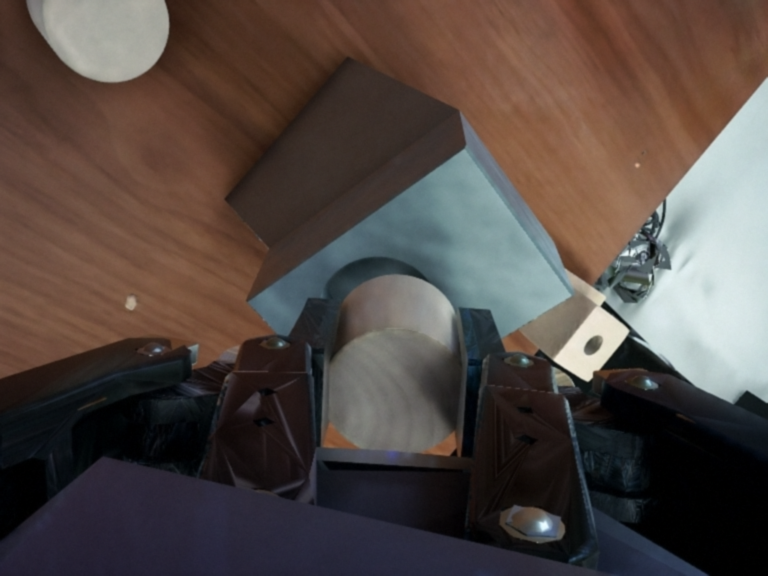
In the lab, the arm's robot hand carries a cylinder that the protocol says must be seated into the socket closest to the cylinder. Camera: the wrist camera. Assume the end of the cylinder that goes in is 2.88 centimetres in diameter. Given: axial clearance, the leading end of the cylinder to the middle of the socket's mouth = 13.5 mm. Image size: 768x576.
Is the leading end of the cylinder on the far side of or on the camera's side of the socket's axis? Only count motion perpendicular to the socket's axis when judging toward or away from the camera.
camera's side
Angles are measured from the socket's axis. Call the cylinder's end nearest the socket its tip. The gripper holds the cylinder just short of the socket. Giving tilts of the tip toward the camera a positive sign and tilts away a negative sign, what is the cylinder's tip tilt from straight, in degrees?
-5°
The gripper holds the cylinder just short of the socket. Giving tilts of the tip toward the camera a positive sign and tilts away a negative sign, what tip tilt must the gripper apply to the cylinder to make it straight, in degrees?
+5°
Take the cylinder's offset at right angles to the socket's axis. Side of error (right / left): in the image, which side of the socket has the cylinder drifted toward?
Right
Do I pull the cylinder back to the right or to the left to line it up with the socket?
left
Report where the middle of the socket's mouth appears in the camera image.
(378, 310)
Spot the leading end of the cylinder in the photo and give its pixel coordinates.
(396, 331)
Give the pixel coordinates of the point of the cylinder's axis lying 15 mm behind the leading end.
(394, 361)
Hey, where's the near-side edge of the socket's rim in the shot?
(382, 256)
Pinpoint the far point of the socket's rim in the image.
(374, 361)
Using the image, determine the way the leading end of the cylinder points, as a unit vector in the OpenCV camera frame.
[0.04, -0.36, 0.93]
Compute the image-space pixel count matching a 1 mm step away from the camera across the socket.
3.5
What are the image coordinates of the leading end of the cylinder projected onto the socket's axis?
(375, 337)
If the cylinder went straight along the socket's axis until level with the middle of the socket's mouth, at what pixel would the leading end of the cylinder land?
(397, 304)
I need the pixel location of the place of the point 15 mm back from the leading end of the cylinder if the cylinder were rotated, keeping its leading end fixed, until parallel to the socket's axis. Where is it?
(394, 366)
